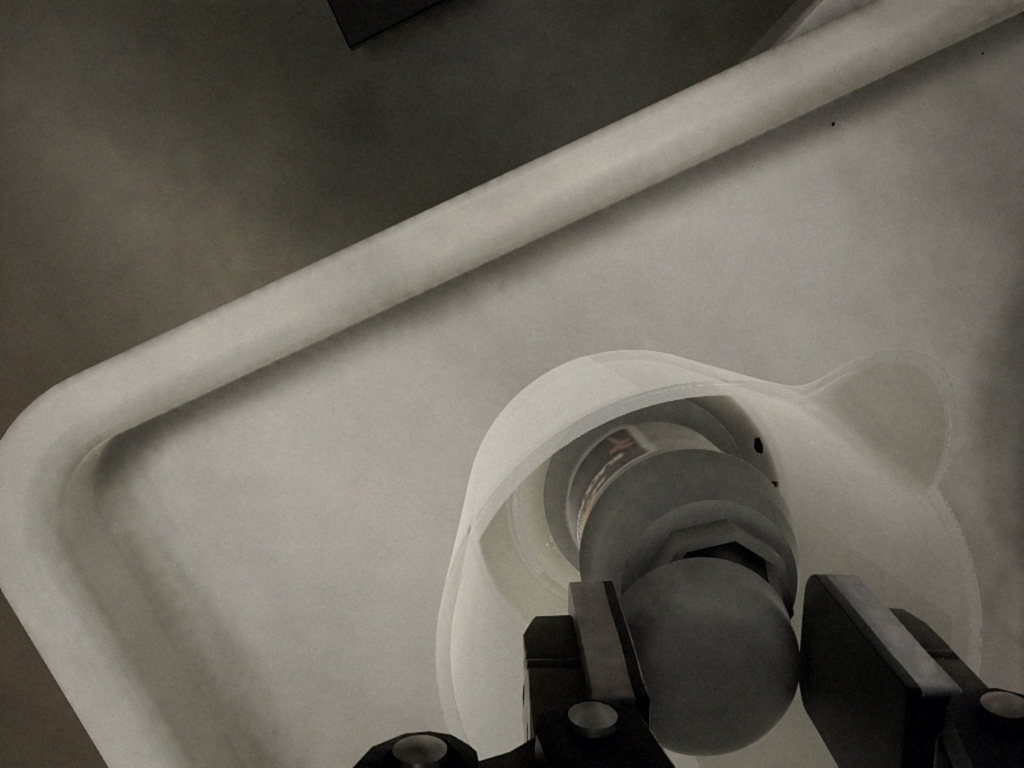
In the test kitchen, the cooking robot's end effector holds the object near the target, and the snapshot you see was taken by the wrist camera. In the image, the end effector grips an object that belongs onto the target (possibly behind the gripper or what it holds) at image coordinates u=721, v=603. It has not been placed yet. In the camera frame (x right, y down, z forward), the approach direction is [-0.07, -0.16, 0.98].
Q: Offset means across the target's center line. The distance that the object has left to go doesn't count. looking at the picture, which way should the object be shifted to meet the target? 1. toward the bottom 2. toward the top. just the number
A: 2

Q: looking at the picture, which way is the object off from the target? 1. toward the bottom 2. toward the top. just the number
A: 1

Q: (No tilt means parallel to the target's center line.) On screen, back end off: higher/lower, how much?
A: Lower, 3°

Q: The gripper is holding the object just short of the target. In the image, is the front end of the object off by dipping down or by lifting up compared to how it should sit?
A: up
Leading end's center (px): (697, 648)
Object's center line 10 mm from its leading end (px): (711, 679)
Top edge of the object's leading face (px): (701, 557)
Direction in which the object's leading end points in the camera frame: [-0.05, -0.21, 0.98]
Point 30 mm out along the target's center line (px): (778, 684)

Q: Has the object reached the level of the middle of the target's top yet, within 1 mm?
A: No
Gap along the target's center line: 6.5 mm
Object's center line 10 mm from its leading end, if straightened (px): (713, 676)
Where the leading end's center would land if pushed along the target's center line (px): (687, 632)
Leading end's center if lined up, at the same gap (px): (732, 619)
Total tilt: 3°
